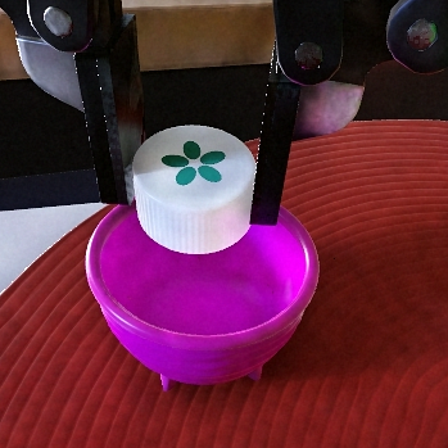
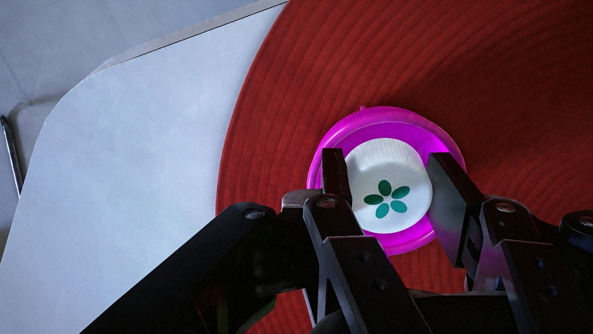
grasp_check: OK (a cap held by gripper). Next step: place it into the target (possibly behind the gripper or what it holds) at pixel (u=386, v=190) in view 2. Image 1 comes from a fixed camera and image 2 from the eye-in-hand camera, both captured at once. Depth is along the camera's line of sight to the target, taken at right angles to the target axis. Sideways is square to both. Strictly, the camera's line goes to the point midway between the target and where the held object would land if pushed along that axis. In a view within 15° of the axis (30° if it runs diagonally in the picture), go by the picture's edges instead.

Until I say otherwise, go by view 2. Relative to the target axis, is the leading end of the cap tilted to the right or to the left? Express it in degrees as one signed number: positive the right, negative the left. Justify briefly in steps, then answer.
Leading end at (380, 173)
10 mm back along its center line: (385, 189)
If it were straight, that would be at (385, 186)
The difference has a component of 1.1 px to the left
At about 3.01 px/mm, that's 1.1 / 3.01 = 0.4 mm
Its back end leans asin(0.4 / 10) = 2° that way, so its leading end points to the right
Answer: 2

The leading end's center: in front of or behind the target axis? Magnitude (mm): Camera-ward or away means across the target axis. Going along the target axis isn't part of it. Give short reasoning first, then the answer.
View 2: leading end at (380, 173), target at (386, 190)
View 1: leading end at (196, 211), target at (204, 251)
Let g be the gap along the axis, d the offset away from view 2's camera, and s the offset to the right in view 2
s ≈ 0.0 mm
In view 2 it looks -6.2 mm out along the axis: 0.49 g + 0.87 d = -6.2
In view 1 it looks 10.2 mm out along the axis: 0.72 g - 0.67 d + 0.17 s = 10.2
Solving: g = 4.9 mm, d = -9.9 mm
Answer: 9.9 mm in front

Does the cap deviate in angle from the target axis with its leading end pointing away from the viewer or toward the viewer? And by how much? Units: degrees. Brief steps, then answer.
If it were straight, the cap would be seen about 27° from end-on
It's seen about 33° from end-on
Its back end leans 33 - 27 = 6° away from the viewer, so its leading end points toward the viewer
Answer: 6 degrees toward
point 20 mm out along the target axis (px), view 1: (205, 187)
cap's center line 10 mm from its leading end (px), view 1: (195, 182)
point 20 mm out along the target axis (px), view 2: (396, 218)
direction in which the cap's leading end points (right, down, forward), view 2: [0.00, -0.51, 0.86]
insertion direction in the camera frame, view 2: [0.00, -0.42, 0.91]
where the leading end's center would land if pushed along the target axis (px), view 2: (378, 168)
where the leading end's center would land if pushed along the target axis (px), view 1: (196, 226)

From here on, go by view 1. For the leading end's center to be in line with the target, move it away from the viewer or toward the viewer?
toward

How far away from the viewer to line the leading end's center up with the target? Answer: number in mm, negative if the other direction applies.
-9.6

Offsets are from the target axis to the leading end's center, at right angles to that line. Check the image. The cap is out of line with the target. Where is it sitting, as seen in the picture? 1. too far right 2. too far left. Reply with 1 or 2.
2
